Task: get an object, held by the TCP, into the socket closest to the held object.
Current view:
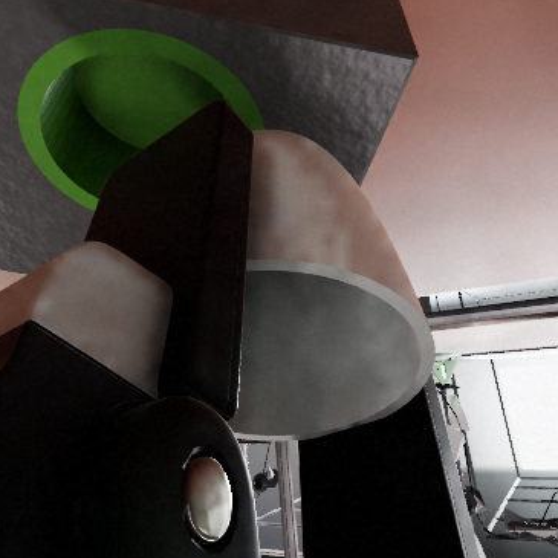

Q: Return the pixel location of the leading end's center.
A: (267, 187)
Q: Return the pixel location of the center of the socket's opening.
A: (142, 142)
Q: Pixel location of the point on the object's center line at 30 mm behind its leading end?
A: (268, 327)
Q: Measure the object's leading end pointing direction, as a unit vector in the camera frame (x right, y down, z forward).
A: [0.04, -0.63, 0.78]
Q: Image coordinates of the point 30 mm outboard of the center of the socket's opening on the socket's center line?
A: (104, 256)
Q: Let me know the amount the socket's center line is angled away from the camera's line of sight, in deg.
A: 41 degrees
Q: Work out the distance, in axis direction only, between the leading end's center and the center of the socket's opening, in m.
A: 0.0123 m
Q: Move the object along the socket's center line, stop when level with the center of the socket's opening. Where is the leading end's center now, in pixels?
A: (270, 146)
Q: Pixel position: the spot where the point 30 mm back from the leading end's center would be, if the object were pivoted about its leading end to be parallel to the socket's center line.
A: (260, 331)
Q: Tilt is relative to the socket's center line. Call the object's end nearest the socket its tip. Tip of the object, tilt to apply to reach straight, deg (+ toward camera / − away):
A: 2°
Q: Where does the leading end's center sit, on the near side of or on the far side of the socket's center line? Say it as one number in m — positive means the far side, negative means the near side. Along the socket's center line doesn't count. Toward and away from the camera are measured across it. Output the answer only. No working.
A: -0.0055
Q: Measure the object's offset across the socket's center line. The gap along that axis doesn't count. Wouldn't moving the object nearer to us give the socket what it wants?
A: No
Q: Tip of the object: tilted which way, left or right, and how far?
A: 2° to the left
